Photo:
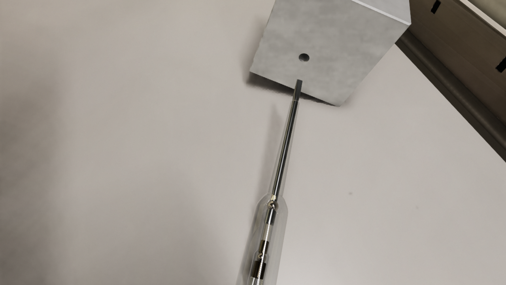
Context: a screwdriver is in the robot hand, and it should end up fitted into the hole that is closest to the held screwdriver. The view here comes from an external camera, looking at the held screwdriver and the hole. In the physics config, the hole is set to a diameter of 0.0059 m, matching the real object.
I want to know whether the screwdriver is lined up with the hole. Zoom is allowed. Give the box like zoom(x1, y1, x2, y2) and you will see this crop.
zoom(240, 10, 360, 130)
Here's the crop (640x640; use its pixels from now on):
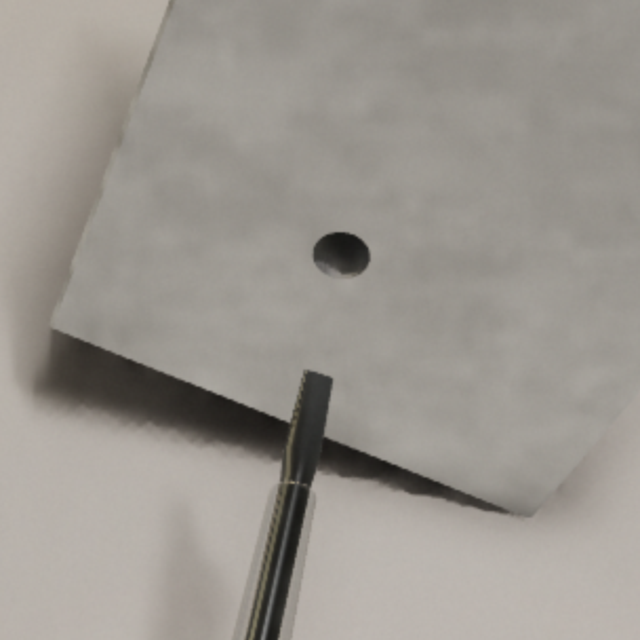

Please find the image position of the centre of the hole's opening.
(341, 255)

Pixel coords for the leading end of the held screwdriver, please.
(318, 374)

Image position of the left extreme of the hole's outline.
(313, 250)

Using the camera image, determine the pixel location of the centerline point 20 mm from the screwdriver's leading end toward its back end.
(280, 553)

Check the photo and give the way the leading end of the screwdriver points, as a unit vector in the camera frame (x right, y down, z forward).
[0.24, -0.89, 0.40]

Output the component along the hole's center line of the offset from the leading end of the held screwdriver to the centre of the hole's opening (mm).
19.3 mm

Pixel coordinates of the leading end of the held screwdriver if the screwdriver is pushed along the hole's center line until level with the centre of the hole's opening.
(347, 244)

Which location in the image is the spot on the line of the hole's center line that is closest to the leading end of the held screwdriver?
(312, 385)

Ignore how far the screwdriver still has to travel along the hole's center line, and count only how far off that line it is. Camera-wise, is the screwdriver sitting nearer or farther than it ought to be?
nearer

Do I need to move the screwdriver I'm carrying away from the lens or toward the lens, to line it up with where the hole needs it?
I need to move it away from the lens.

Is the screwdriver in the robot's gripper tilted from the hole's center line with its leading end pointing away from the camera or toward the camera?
Toward

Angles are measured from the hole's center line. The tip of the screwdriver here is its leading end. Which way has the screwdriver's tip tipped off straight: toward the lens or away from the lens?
Toward the lens, by 10°.
